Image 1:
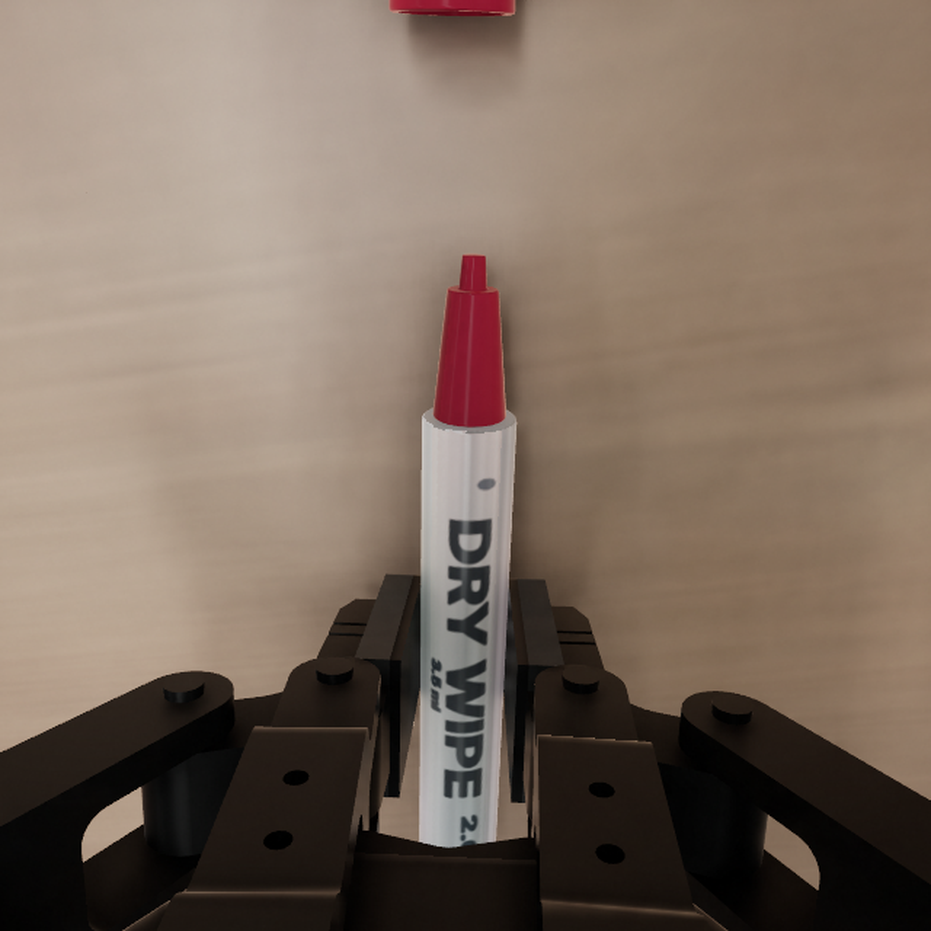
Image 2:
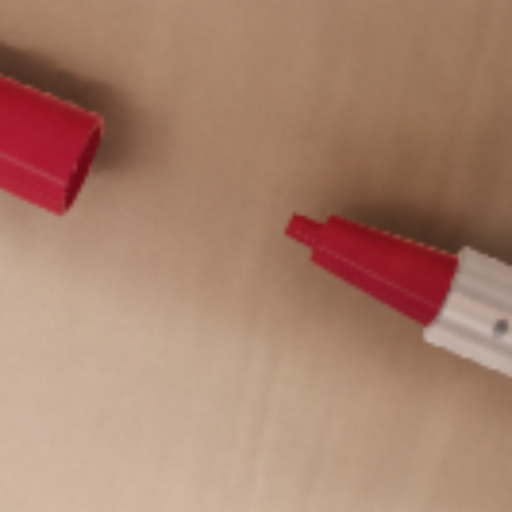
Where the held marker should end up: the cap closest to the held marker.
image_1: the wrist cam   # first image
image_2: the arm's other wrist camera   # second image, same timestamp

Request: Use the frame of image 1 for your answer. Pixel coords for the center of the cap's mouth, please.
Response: (452, 13)

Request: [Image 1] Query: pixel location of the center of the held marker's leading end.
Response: (473, 255)

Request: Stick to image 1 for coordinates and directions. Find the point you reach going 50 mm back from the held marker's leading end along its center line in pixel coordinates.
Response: (465, 550)

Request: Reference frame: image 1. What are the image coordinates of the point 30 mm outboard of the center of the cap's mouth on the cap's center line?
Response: (449, 243)

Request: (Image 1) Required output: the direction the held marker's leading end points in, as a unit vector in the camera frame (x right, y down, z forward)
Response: [0.02, -0.93, -0.36]

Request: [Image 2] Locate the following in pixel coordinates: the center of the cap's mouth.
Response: (82, 167)

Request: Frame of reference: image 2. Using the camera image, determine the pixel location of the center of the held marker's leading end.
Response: (288, 223)

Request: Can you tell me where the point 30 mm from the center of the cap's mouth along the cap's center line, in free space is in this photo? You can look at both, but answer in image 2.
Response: (265, 243)

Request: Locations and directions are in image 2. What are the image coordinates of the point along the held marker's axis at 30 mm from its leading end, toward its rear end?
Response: (470, 303)

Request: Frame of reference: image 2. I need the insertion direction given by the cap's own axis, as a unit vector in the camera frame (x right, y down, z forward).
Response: [-0.92, -0.38, -0.05]

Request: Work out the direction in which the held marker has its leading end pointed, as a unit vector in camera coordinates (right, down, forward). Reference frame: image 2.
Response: [-0.91, -0.41, 0.02]

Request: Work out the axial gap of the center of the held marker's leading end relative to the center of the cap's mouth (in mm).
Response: 32.1 mm

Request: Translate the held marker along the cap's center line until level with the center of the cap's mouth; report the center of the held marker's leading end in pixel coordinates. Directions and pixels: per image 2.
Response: (92, 141)

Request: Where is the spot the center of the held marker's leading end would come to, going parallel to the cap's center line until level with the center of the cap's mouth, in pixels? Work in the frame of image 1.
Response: (479, 14)

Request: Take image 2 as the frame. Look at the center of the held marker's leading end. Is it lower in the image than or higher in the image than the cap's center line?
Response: Higher

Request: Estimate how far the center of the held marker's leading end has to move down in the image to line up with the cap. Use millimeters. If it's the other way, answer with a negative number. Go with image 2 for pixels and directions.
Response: +4.2

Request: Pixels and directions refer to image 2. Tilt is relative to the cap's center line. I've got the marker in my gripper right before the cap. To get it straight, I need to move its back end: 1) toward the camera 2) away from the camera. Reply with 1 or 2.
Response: 2

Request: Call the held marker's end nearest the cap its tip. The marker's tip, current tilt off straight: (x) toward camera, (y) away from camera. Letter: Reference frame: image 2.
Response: y

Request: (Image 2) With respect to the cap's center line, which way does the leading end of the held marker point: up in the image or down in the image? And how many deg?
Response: Up, 3°

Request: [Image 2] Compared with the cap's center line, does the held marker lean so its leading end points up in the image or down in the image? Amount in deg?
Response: Up, 3°

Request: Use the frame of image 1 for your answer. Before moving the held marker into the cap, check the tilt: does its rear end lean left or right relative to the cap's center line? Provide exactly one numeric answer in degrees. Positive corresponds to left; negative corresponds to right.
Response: 0

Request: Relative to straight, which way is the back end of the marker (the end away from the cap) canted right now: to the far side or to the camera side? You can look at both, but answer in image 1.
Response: Camera side

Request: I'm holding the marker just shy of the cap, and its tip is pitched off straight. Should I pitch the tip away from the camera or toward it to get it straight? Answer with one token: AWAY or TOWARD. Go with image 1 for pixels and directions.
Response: TOWARD
